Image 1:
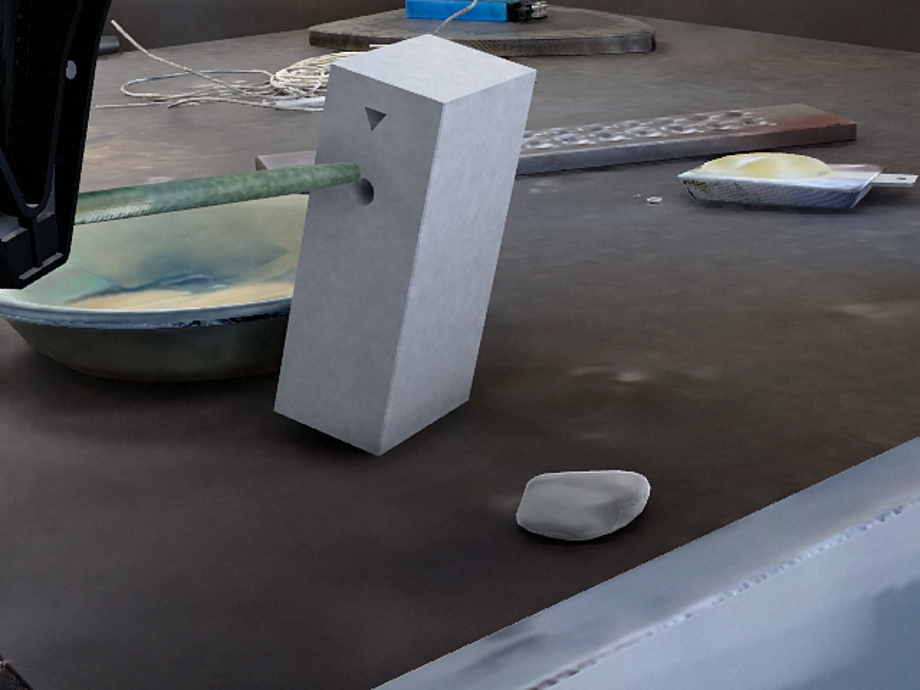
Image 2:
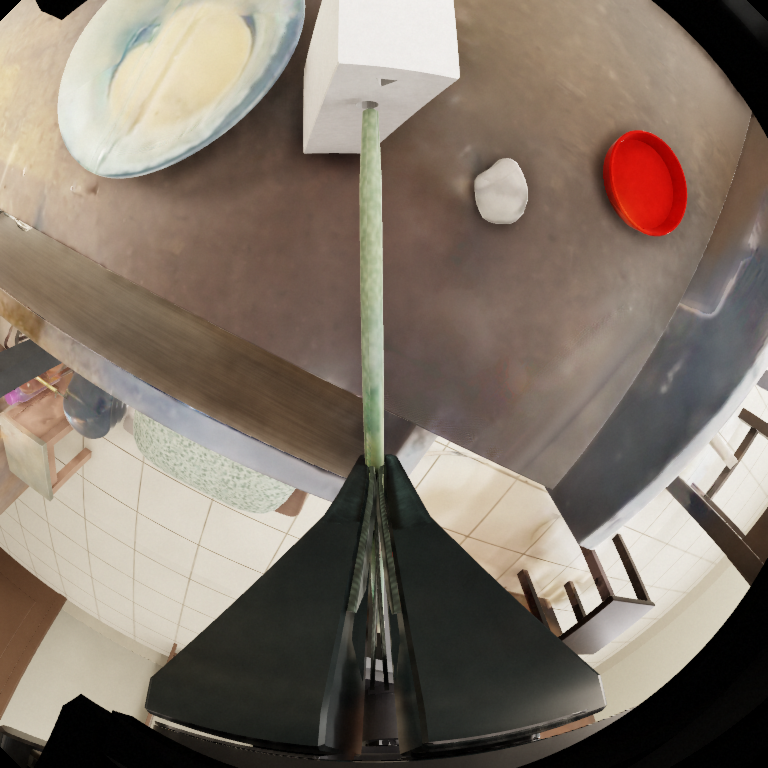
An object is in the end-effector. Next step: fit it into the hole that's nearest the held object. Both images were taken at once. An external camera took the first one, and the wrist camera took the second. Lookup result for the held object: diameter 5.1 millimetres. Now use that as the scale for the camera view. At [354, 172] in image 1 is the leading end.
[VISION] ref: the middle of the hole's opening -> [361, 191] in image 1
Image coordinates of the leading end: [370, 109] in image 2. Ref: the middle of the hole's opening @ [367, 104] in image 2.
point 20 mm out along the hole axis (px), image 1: [306, 214]
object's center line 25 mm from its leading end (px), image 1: [281, 181]
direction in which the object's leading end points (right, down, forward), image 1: [0.49, -0.15, 0.86]
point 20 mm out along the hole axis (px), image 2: [368, 174]
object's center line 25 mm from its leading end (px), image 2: [370, 200]
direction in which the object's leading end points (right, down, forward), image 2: [-0.01, -0.97, -0.25]
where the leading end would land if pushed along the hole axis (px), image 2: [370, 98]
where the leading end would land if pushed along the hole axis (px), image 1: [363, 168]

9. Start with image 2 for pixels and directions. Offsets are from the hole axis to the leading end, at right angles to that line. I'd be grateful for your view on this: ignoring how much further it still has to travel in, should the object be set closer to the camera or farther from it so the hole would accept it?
farther

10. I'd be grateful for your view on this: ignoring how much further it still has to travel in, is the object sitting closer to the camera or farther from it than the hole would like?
closer

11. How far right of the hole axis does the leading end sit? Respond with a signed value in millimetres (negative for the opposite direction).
0.8

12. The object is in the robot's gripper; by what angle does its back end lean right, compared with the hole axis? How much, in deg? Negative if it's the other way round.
-1

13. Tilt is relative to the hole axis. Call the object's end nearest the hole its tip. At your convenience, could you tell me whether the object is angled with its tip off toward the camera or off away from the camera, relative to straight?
Away
